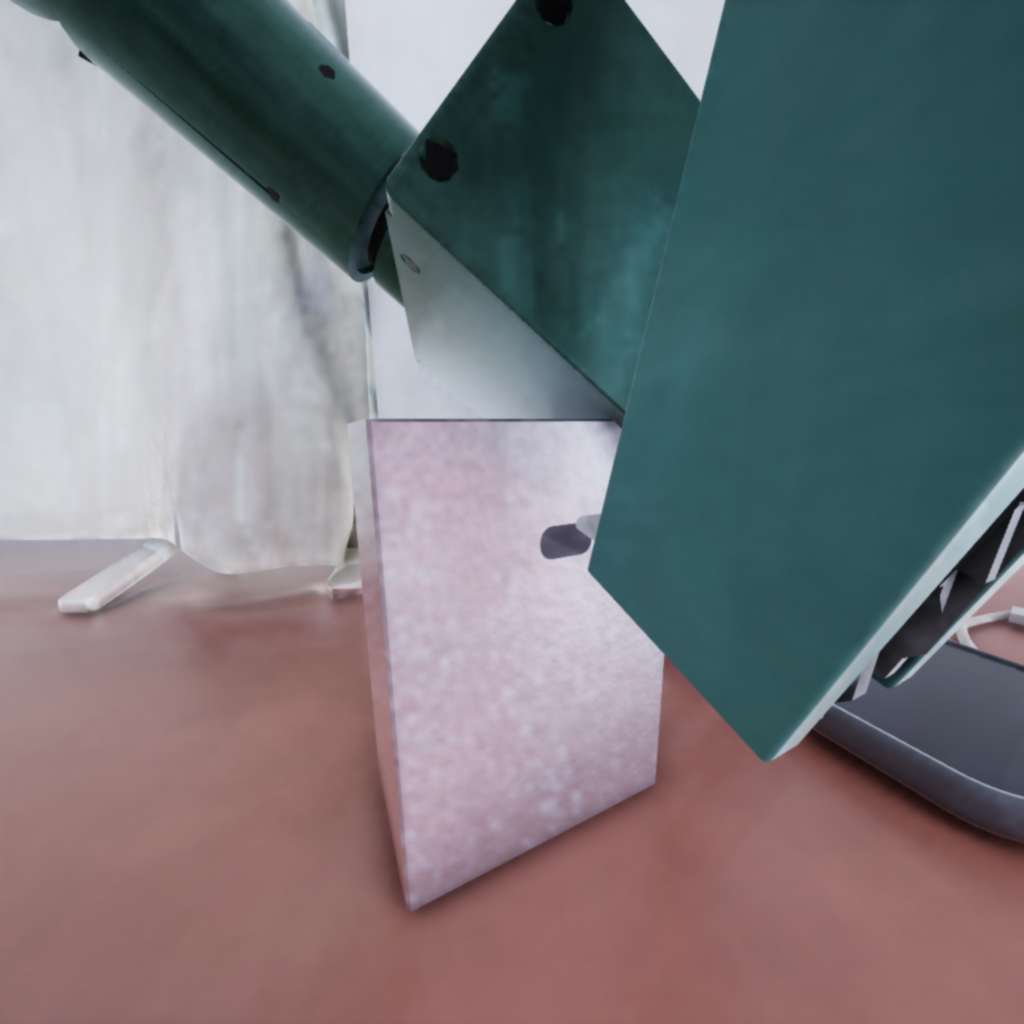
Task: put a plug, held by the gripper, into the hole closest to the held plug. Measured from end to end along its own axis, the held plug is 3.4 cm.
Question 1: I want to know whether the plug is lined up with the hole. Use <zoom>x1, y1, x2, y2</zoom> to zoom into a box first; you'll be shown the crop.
<zoom>480, 440, 670, 630</zoom>
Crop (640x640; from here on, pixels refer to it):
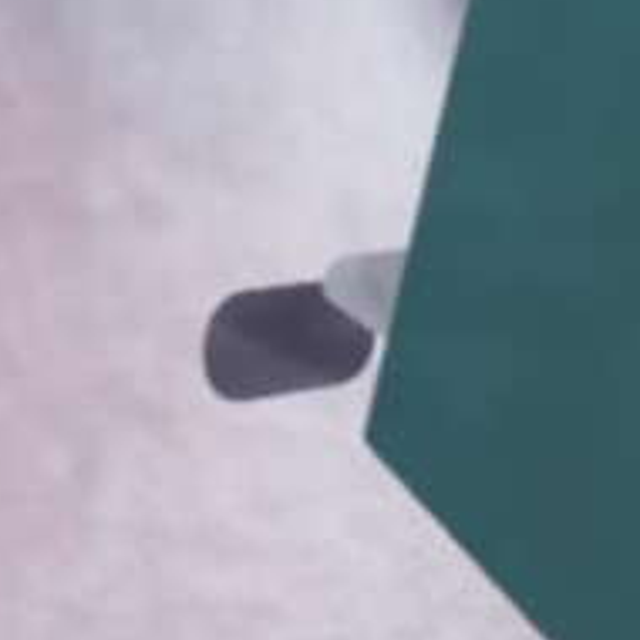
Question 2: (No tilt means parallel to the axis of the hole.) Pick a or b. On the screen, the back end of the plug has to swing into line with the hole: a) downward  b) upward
b
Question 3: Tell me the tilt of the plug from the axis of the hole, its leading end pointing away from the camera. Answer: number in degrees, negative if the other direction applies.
-5
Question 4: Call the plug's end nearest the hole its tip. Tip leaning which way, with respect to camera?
Toward the camera.
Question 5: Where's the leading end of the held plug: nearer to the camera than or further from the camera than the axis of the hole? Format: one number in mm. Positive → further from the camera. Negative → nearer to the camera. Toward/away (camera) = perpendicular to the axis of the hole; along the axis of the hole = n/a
-4.0
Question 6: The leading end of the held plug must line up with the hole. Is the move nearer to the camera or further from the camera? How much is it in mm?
4.0 mm further
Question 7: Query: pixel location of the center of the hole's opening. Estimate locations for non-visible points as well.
(292, 339)
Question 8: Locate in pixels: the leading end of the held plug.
(391, 269)
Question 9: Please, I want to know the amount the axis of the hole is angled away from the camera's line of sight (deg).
37
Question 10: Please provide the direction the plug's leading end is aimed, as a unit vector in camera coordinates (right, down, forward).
[-0.43, -0.38, 0.82]
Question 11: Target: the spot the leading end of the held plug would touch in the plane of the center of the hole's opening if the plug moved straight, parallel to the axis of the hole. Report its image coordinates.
(269, 232)
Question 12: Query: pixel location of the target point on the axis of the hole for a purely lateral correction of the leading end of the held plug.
(414, 390)
